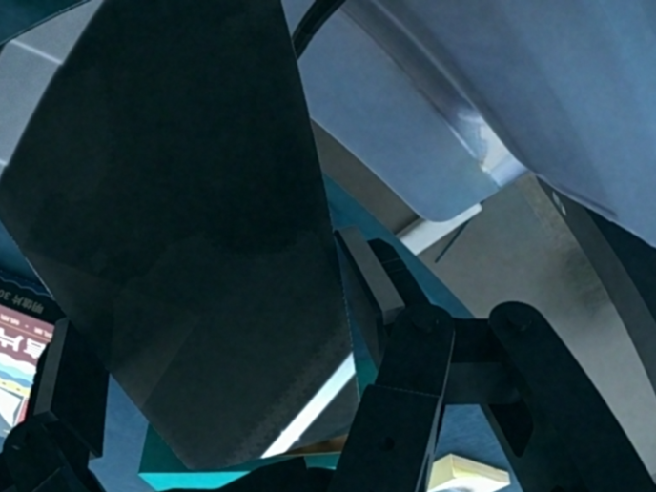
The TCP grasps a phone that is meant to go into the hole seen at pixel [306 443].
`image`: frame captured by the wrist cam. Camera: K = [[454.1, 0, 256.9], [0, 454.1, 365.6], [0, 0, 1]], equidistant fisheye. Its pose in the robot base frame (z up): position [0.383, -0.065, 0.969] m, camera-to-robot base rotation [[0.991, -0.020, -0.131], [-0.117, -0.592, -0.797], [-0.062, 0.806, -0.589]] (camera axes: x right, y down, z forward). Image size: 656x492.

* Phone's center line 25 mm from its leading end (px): (260, 414)
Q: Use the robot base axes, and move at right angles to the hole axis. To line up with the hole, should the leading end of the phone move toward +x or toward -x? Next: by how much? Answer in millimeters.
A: 11.3 mm +x
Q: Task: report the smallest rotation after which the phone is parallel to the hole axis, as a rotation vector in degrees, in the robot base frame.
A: [2, 0, -1]
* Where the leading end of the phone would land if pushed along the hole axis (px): (279, 455)
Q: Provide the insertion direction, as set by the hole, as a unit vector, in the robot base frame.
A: [0.13, -0.99, 0.00]
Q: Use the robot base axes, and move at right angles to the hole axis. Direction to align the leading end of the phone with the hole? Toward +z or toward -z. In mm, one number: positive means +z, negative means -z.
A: -4.8
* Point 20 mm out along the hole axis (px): (298, 421)
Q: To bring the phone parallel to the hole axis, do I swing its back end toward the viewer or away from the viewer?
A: Toward
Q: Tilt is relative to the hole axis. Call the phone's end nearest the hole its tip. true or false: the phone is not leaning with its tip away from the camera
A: true
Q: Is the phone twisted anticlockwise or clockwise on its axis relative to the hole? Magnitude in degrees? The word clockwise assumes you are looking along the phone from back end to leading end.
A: 13 deg anticlockwise
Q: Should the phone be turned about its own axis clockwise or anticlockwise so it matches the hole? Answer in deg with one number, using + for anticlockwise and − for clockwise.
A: -13
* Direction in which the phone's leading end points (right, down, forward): [0.25, 0.62, 0.75]
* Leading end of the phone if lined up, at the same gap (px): (303, 434)
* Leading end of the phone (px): (275, 446)
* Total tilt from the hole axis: 2 deg
